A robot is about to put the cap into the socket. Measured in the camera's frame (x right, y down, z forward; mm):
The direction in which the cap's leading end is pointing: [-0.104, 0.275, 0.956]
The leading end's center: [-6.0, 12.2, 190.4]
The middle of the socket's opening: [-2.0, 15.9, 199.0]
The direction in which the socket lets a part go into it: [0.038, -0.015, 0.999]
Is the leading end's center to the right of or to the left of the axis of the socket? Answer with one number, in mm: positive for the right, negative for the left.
-3.7
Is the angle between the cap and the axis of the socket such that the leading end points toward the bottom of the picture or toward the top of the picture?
down
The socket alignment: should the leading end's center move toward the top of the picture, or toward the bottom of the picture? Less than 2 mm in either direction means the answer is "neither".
down
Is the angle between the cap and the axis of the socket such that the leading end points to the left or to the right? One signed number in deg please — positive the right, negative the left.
-8
